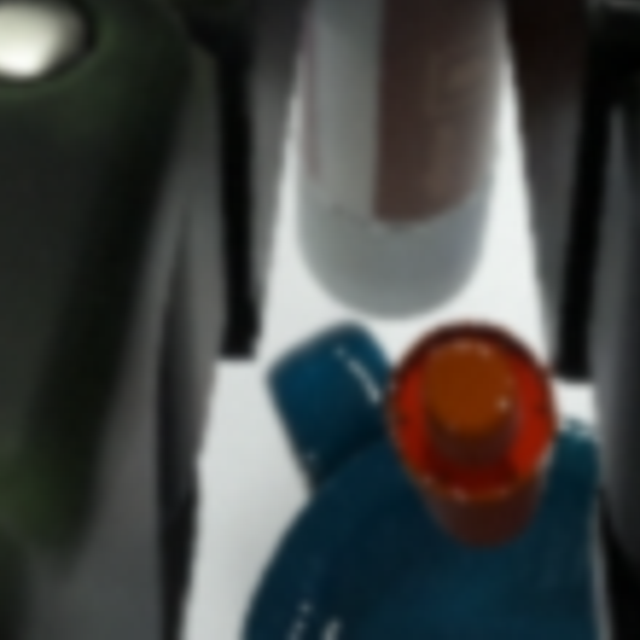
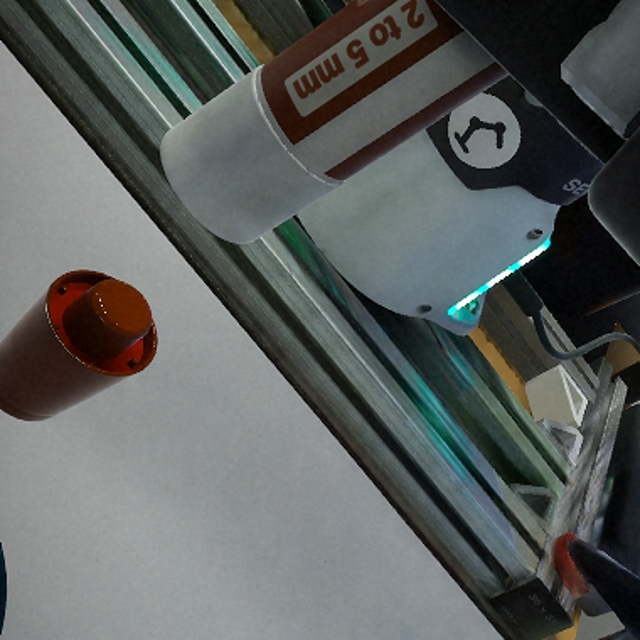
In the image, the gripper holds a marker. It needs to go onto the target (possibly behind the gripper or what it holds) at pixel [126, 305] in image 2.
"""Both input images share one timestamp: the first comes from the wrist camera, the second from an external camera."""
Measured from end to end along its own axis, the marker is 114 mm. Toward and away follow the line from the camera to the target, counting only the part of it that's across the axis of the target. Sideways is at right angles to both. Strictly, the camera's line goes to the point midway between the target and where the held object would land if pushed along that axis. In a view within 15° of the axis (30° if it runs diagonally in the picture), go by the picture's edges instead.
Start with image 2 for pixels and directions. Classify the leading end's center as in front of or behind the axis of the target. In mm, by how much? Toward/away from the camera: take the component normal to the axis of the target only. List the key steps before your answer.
Image 2: leading end at (212, 187), target at (126, 305)
Image 1: leading end at (390, 227), target at (468, 385)
Let g be the gap along the axis, d the offset away from image 2's camera, and s the offset downward in image 2
s ≈ -5.4 mm
In image 2 it looks 18.9 mm out along the axis: 0.73 g + 0.69 d + 0.02 s = 18.9
In image 1 it looks -5.2 mm across the axis (right is positive): 0.88 d + 0.47 s = -5.2
Solving: g = 28.9 mm, d = -3.0 mm
Final answer: 3.0 mm in front
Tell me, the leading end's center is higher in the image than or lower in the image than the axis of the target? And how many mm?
5.4 mm higher
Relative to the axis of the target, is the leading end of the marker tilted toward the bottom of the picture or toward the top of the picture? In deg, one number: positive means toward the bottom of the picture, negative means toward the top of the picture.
-4
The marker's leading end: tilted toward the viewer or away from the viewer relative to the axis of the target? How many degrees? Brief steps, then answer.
Leading end at (212, 187)
30 mm back along its center line: (384, 70)
If it were straight, that would be at (367, 61)
The difference has a component of 9.8 px away from the viewer
At about 3.14 px/mm, that's 9.8 / 3.14 = 3.1 mm
Its rear end leans asin(3.1 / 30) = 6° that way, so its leading end points toward the viewer
Final answer: 6° toward
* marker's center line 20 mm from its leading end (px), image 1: (396, 110)
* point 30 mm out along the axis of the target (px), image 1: (448, 249)
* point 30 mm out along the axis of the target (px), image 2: (253, 206)
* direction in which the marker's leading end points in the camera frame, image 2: [-0.84, 0.45, 0.30]
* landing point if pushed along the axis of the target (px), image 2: (88, 287)
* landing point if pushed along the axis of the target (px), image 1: (416, 359)
